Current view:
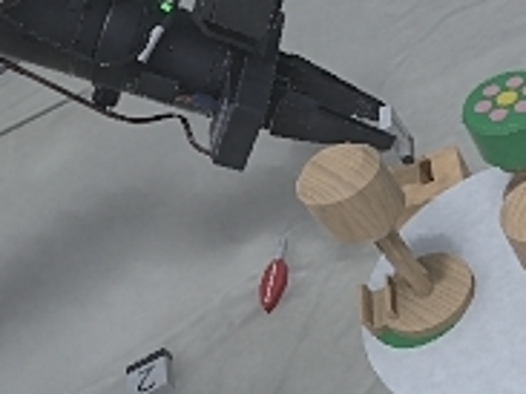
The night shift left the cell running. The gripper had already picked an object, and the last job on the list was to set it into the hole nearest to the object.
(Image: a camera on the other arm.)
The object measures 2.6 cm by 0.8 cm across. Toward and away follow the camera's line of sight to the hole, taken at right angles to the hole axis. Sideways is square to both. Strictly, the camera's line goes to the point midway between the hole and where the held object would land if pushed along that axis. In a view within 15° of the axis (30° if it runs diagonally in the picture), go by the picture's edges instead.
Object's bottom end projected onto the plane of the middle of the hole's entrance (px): [423, 175]
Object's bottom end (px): [410, 153]

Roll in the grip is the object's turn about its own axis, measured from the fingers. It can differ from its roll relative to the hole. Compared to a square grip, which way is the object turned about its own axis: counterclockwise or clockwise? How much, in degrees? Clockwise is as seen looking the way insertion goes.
Hard to tell from this view: somewhere between 12° clockwise and 19° counterclockwise. I'd look again from closer, or from another side.

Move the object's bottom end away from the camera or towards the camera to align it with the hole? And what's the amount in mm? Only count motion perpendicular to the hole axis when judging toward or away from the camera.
Unclear from this view: probably between 2.0 mm towards and 13.0 mm away. I'd look again from closer, or from another side.
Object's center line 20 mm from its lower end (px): [396, 133]

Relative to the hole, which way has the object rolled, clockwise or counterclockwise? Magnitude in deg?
Unclear from this view: probably between 25° clockwise and 7° counterclockwise. I'd look again from closer, or from another side.

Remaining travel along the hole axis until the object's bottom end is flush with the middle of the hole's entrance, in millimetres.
Unclear from this far: roughly 1 to 54 mm. A closer look would settle it.
